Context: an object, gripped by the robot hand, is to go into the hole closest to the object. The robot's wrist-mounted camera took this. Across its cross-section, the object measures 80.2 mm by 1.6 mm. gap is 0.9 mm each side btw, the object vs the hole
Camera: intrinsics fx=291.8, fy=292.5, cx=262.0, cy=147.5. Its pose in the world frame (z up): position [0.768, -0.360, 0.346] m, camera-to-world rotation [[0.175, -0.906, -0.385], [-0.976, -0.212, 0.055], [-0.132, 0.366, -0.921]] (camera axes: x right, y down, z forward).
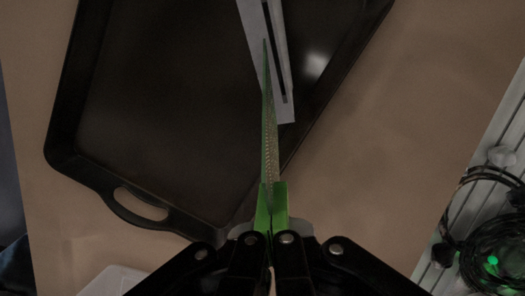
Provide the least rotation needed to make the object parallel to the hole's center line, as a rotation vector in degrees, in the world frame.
[1, -4, 0]

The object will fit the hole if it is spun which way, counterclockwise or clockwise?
counterclockwise

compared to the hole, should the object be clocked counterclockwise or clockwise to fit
counterclockwise

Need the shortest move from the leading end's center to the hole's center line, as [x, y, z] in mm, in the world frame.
[13.4, -1.8, 6.5]

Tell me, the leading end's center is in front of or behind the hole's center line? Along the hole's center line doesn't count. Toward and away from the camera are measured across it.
behind

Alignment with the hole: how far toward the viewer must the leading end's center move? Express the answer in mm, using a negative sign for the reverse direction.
14.4

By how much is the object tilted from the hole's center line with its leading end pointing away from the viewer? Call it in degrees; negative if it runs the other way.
4

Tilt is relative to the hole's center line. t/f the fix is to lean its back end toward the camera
false

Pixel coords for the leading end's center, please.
[271, 87]

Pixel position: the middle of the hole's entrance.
[275, 54]

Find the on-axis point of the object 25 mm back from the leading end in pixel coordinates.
[271, 108]

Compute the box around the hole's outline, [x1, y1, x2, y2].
[261, 1, 285, 95]

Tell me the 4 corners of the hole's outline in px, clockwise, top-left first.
[261, 2], [266, 1], [285, 94], [282, 95]

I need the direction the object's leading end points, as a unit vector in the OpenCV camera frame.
[0.01, -0.72, 0.69]

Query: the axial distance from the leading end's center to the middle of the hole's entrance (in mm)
22.1

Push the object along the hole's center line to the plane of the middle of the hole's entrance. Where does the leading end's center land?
[270, 70]

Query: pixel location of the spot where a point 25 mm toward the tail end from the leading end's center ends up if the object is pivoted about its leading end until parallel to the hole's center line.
[271, 110]
